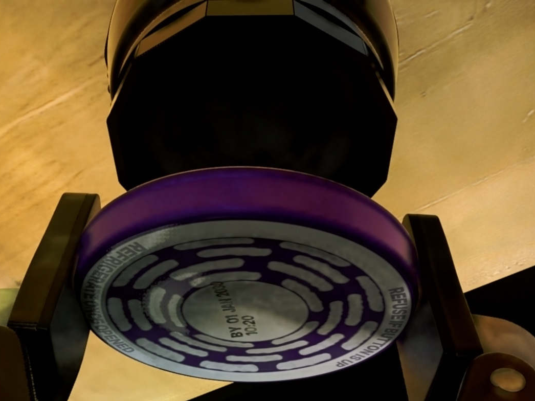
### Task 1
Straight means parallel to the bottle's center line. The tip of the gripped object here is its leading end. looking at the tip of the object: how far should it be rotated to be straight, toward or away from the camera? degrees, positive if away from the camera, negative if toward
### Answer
+11°
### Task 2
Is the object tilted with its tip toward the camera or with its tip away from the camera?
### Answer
It's tilted 11° with its tip toward the camera.
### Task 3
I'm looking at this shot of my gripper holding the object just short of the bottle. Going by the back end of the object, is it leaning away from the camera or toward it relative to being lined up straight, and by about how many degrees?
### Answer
Away from the camera, 11°
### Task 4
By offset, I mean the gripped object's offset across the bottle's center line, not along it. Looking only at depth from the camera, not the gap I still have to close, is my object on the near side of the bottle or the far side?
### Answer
It's on the far side.
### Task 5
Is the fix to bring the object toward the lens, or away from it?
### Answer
Toward the lens, 15.8 mm.
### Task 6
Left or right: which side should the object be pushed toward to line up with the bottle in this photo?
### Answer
right
